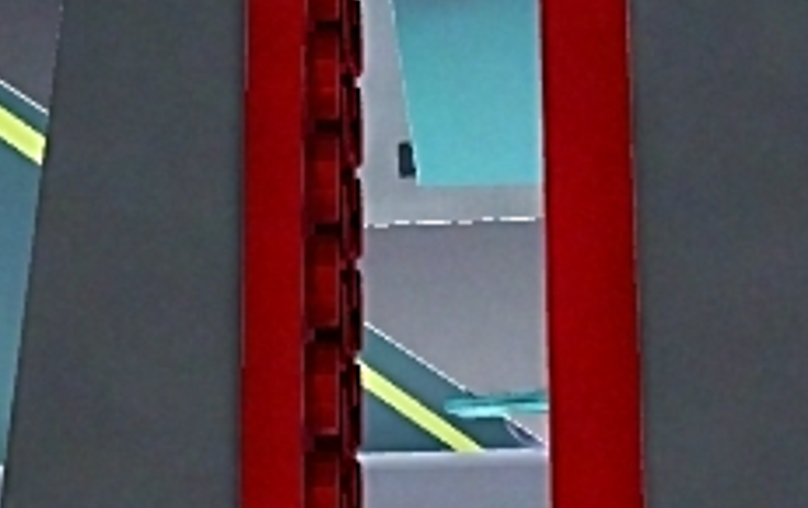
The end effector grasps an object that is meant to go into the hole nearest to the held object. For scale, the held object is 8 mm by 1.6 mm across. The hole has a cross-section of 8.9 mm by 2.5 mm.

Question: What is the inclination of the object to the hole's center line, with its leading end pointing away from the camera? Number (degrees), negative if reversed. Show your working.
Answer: Leading end at (480, 173)
30 mm back along its center line: (470, 40)
If it were straight, that would be at (345, 220)
The difference has a component of 163.3 px nearer to the camera
At about 17.36 px/mm, that's 163.3 / 17.36 = 9.4 mm
Its rear end leans asin(9.4 / 30) = 18° that way, so its leading end points further from the camera
Answer: 18

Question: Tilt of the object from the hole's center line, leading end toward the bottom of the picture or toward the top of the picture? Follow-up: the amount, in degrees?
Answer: down, 14 degrees

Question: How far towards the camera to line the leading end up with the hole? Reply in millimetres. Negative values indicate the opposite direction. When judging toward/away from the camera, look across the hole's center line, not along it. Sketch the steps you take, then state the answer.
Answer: Leading end at (480, 173), hole at (461, 157)
Gap along the axis ≈ 12.7 mm
Pushed straight in, it lands at (528, 156)
Its miss has a component of 63.1 px nearer to the camera
Scale that way ≈ 14.34 px/mm
Offset = 63.1 / 14.34 = 4.4 mm
Answer: -4.4

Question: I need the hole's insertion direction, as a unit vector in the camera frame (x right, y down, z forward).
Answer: [0.30, -0.05, 0.95]

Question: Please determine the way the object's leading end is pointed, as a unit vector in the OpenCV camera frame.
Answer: [0.07, 0.28, 0.96]

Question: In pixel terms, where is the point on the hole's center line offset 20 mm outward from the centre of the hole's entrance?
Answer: (379, 184)
